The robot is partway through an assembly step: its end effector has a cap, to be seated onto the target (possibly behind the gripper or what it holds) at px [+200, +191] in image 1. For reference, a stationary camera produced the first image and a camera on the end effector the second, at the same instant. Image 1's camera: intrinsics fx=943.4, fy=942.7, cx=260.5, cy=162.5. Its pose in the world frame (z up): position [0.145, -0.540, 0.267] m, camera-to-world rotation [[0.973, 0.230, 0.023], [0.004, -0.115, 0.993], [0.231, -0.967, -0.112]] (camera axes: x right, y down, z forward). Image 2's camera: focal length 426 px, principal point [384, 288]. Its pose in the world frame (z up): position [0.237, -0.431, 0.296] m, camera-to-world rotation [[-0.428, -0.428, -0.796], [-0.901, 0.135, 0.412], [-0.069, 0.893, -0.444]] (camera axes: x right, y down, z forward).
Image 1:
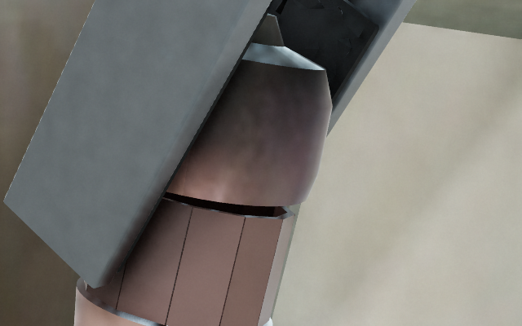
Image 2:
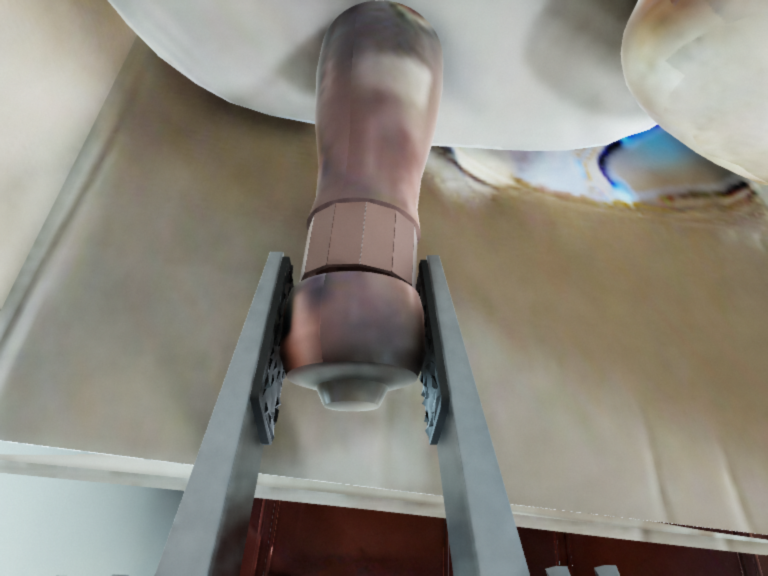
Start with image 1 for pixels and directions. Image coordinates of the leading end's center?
[203, 176]
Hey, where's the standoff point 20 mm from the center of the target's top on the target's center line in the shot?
[225, 83]
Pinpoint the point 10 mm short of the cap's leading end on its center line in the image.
[213, 122]
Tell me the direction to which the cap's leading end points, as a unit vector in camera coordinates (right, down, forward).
[-0.19, 0.97, 0.17]
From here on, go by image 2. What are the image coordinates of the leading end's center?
[355, 301]
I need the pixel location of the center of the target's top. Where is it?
[357, 292]
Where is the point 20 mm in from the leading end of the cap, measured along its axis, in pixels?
[352, 367]
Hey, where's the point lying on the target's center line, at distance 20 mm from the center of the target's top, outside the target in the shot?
[350, 357]
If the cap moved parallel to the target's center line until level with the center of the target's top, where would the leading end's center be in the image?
[355, 292]
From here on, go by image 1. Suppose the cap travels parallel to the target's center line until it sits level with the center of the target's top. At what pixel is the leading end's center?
[200, 191]
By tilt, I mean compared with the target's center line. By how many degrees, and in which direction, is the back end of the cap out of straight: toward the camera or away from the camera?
3°, toward the camera
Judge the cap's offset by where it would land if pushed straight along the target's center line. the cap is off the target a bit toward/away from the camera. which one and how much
away, 1 mm
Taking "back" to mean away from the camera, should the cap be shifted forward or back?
forward
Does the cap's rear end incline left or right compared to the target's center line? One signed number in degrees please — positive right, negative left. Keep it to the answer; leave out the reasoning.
-2
